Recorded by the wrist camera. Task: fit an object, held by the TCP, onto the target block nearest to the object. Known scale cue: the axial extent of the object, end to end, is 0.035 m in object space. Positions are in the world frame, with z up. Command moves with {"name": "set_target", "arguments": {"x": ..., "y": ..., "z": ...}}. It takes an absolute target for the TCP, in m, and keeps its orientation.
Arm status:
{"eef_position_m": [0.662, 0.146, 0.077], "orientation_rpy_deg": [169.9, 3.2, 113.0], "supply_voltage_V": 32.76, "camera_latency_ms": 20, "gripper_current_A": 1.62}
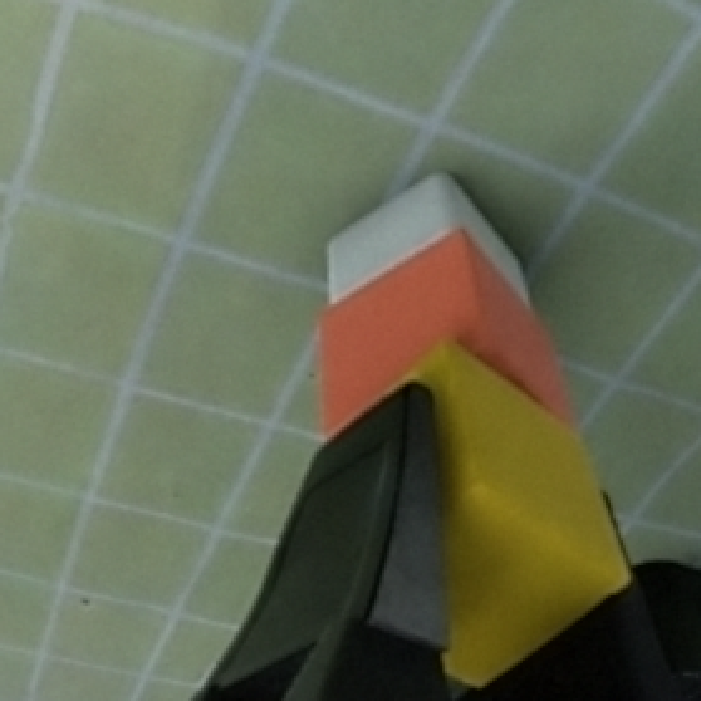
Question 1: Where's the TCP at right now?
[0.662, 0.146, 0.077]

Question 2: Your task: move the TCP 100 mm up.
{"name": "set_target", "arguments": {"x": 0.662, "y": 0.146, "z": 0.177}}

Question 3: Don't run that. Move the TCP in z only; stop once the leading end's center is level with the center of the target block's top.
{"name": "set_target", "arguments": {"x": 0.662, "y": 0.146, "z": 0.074}}
